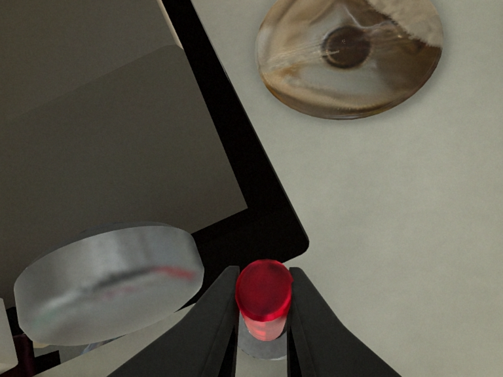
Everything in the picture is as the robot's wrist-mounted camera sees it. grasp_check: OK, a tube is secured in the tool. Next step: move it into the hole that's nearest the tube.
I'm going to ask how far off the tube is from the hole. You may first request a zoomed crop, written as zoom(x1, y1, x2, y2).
zoom(200, 257, 320, 377)
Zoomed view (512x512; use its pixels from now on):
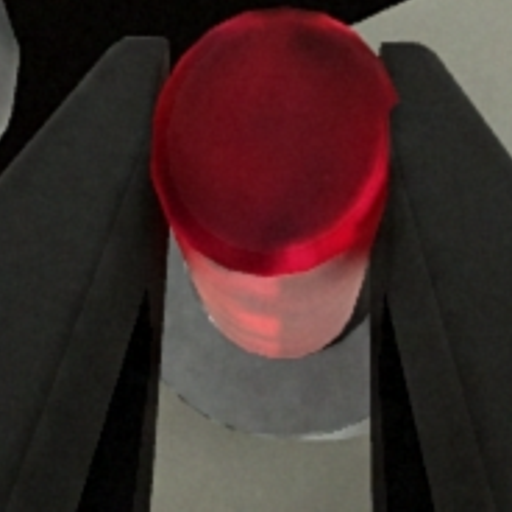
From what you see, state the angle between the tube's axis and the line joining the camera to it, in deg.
7 deg
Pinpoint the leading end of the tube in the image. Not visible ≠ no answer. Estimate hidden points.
(278, 280)
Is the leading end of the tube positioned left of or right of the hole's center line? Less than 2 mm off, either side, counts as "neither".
neither
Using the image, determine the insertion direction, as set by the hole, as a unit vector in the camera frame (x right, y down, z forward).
[0.20, 0.37, 0.91]
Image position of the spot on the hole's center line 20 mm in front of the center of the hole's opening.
(239, 227)
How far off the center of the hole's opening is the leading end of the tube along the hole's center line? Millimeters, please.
Unclear from nearly end-on: roughly 2 to 20 mm. A side view would settle it.
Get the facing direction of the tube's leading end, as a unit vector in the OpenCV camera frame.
[0.07, 0.41, 0.91]
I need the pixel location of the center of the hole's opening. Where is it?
(283, 251)
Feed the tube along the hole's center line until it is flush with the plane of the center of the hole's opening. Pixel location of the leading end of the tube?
(291, 286)
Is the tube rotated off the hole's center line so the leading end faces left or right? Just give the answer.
Left
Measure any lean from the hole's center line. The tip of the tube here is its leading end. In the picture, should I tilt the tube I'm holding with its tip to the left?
No
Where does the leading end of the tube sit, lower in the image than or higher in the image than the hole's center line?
Lower
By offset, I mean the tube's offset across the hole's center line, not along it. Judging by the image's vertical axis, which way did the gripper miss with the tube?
Down
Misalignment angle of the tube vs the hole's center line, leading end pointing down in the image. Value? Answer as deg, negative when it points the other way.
2
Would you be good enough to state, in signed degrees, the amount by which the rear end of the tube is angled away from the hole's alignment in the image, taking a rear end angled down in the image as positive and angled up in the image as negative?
-2°
